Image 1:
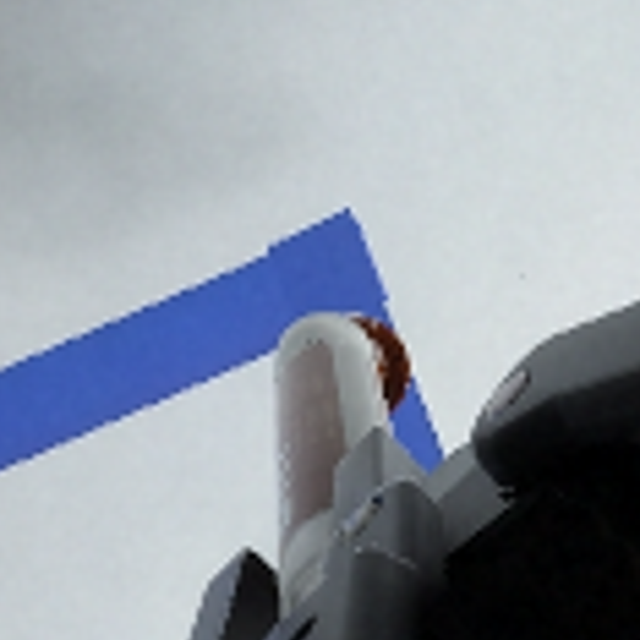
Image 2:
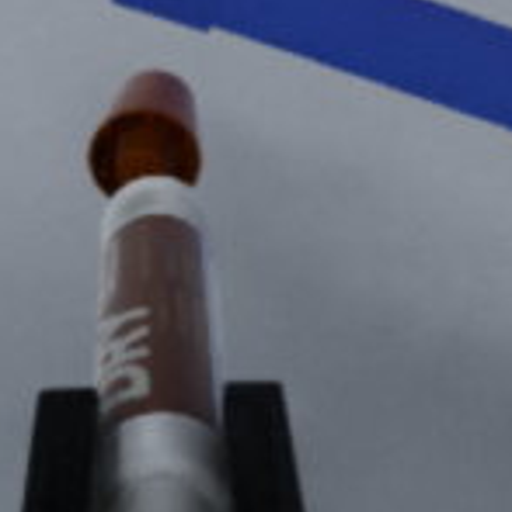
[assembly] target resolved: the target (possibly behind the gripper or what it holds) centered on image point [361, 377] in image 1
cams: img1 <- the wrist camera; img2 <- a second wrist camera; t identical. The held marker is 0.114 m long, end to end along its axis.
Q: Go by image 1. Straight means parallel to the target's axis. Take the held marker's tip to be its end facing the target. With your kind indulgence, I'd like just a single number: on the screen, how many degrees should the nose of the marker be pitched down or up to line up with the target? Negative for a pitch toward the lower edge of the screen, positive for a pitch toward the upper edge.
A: -8°

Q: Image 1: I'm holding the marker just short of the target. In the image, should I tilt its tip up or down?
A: Down

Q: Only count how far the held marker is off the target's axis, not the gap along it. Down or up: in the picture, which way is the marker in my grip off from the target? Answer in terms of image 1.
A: up

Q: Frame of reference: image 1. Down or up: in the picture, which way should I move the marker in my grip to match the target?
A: down

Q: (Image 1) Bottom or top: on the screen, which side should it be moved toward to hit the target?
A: bottom

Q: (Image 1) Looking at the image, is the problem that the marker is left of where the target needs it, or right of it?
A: It's left of it.
